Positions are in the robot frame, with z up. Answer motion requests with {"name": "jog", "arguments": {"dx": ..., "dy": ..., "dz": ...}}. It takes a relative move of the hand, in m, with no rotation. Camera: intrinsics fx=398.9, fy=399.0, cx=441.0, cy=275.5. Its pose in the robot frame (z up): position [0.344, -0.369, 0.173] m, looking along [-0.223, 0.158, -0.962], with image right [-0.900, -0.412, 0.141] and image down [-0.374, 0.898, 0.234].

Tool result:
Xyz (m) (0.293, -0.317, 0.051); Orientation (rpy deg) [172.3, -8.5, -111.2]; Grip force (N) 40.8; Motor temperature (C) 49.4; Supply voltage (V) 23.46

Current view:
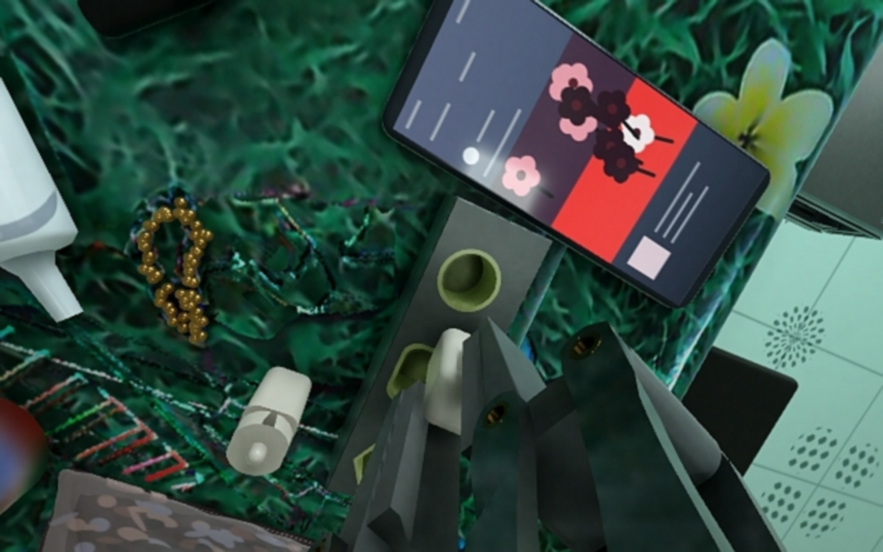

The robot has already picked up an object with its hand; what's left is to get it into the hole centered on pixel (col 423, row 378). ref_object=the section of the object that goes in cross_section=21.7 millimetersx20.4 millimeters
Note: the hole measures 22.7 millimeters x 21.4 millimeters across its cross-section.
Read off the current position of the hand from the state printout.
(0.293, -0.317, 0.051)

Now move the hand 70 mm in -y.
{"name": "jog", "arguments": {"dx": 0.000, "dy": -0.070, "dz": 0.000}}
